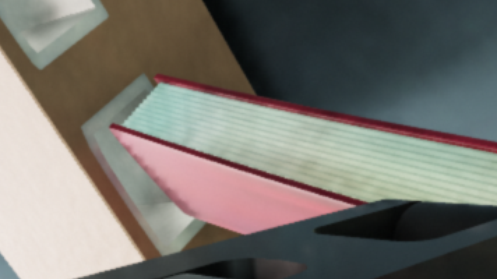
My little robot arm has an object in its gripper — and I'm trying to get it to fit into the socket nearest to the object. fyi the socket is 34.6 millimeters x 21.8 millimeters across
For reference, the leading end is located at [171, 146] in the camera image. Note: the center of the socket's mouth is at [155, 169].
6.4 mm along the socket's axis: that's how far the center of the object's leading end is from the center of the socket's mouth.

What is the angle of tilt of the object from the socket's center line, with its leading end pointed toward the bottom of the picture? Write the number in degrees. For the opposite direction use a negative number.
-12
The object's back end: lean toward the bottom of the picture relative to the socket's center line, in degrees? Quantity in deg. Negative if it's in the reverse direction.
+12
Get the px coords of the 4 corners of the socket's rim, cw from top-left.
[90, 137], [146, 88], [214, 197], [165, 249]
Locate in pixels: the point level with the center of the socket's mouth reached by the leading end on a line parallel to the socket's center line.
[155, 149]
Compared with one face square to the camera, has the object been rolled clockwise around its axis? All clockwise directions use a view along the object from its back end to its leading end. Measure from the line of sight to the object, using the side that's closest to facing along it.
yes
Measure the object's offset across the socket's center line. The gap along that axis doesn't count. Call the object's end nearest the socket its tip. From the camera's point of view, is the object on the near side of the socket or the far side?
The far side.
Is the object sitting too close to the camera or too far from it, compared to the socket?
Too far
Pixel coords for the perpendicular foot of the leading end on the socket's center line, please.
[171, 166]
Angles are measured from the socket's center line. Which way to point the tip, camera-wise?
Toward the camera.
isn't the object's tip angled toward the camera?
no
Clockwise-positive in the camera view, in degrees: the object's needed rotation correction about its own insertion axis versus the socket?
12°
